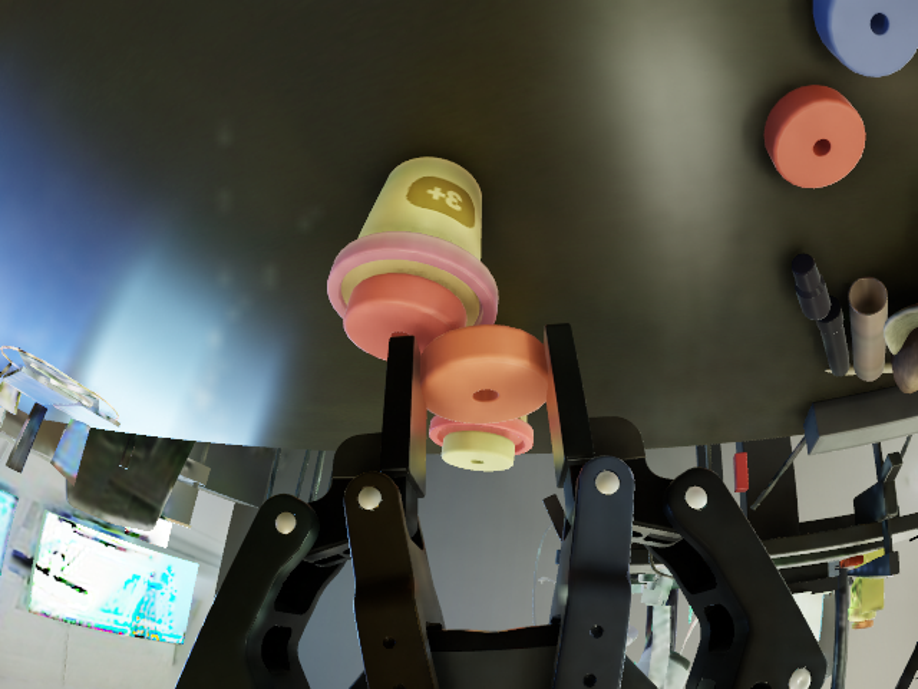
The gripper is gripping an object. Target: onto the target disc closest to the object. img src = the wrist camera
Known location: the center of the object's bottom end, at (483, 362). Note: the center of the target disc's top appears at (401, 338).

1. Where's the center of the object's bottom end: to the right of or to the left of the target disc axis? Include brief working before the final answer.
Leading end at (483, 362), target disc at (401, 338)
Gap along the axis ≈ 6.0 mm
Pushed straight on, it lands at (485, 344)
Its miss has a component of 84.1 px to the right
Scale that way ≈ 3.4 px/mm
Offset = 84.1 / 3.4 = 24.7 mm
Answer: Right
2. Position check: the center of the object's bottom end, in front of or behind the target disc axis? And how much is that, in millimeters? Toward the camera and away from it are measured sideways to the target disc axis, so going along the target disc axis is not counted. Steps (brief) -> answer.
Leading end at (483, 362), target disc at (401, 338)
Gap along the axis ≈ 6.0 mm
Pushed straight on, it lands at (485, 344)
Its miss has a component of 8.4 px toward the viewer
Scale that way ≈ 1.69 px/mm
Offset = 8.4 / 1.69 = 5.0 mm
Answer: In front, 5.0 mm
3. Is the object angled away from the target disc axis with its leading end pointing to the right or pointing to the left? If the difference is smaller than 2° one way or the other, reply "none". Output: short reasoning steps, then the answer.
Leading end at (483, 362)
10 mm back along its center line: (485, 393)
If it were straight, that would be at (480, 394)
The difference has a component of 4.7 px to the right
At about 3.64 px/mm, that's 4.7 / 3.64 = 1.3 mm
Its tail end leans asin(1.3 / 10) = 7° that way, so its leading end points to the left
Answer: Left
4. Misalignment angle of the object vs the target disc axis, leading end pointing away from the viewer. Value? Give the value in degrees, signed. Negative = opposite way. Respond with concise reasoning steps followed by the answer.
Leading end at (483, 362)
10 mm back along its center line: (485, 393)
If it were straight, that would be at (480, 394)
The difference has a component of 1.7 px toward the viewer
At about 1.53 px/mm, that's 1.7 / 1.53 = 1.1 mm
Its tail end leans asin(1.1 / 10) = 6° that way, so its leading end points away from the viewer
Answer: 6
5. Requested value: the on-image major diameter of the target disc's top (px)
122 px
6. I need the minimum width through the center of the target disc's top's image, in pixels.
60 px
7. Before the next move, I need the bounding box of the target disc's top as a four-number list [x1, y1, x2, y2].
[342, 303, 462, 367]
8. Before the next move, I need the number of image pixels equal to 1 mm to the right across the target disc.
3.3
